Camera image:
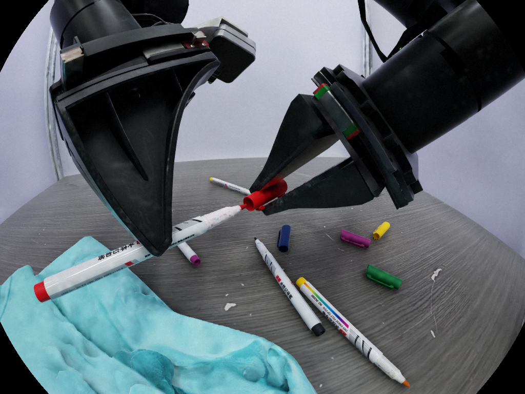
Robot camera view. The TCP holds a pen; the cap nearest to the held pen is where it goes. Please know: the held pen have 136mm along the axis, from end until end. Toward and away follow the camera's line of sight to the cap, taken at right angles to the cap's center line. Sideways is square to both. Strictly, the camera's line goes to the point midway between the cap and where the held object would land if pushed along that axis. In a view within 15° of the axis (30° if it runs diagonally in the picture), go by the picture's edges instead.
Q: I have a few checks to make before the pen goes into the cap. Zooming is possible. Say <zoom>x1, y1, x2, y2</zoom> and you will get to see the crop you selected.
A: <zoom>190, 160, 290, 260</zoom>
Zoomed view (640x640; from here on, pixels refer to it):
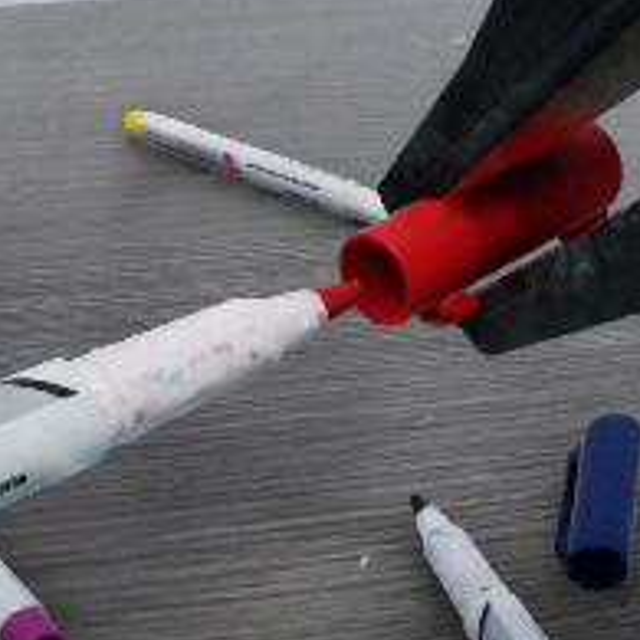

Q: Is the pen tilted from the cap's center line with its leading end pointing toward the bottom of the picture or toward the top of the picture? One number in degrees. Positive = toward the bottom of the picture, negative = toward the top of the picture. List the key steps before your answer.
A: Leading end at (361, 288)
30 mm back along its center line: (130, 387)
If it were straight, that would be at (139, 407)
The difference has a component of 21.8 px toward the top of the picture
At about 10.91 px/mm, that's 21.8 / 10.91 = 2.0 mm
Its rear end leans asin(2.0 / 30) = 4° that way, so its leading end points toward the bottom of the picture
=> 4
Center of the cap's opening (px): (373, 280)
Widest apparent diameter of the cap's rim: 85 px
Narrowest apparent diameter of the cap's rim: 55 px
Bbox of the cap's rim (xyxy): [343, 241, 405, 320]
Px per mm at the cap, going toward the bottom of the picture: 9.4
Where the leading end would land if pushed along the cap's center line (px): (372, 282)
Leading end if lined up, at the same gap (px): (362, 286)
